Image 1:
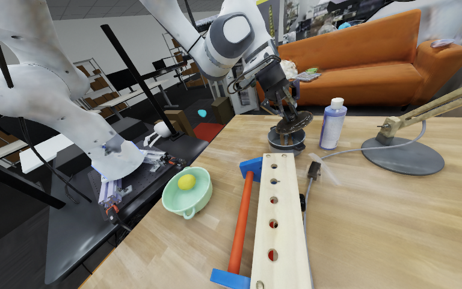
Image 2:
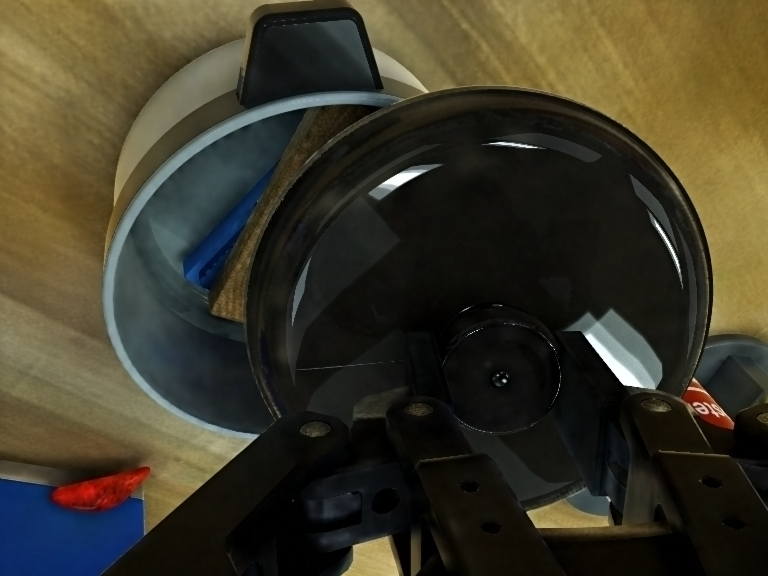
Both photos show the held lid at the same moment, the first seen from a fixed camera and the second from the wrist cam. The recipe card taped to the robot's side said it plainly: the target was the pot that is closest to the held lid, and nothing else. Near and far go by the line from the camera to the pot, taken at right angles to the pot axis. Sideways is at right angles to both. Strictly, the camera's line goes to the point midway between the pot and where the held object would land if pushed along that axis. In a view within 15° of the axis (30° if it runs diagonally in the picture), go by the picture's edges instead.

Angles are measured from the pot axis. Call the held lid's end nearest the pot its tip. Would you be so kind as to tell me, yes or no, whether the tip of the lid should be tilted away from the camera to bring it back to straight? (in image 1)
Yes
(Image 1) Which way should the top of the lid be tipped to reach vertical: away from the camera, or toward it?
toward
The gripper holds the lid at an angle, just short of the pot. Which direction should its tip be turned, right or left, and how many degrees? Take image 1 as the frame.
Left, 21 degrees
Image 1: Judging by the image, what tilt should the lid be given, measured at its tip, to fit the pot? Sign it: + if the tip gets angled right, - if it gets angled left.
-21°
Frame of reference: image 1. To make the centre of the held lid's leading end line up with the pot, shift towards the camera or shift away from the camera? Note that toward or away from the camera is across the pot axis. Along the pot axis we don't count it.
Towards
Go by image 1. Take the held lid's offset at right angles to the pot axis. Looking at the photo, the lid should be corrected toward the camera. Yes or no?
Yes
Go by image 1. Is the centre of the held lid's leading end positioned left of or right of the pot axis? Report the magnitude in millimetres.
Right, 24 mm
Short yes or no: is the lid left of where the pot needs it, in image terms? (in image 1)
No
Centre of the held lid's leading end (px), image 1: x=293, y=123
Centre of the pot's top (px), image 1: x=285, y=134
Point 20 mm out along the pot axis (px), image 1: x=285, y=129
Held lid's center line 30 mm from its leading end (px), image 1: x=289, y=116
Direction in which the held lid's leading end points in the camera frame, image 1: [0.55, 0.76, 0.35]
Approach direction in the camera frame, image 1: [0.25, 0.76, 0.60]
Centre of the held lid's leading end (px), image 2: x=476, y=321
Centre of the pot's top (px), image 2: x=329, y=297
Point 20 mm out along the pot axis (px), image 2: x=345, y=341
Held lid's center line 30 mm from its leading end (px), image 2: x=496, y=375
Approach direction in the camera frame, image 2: [-0.28, -0.59, 0.75]
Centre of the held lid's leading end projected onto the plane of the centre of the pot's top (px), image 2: x=441, y=263
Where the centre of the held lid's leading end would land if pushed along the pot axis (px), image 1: x=293, y=130
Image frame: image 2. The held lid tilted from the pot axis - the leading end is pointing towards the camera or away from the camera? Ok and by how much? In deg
Away, 21°
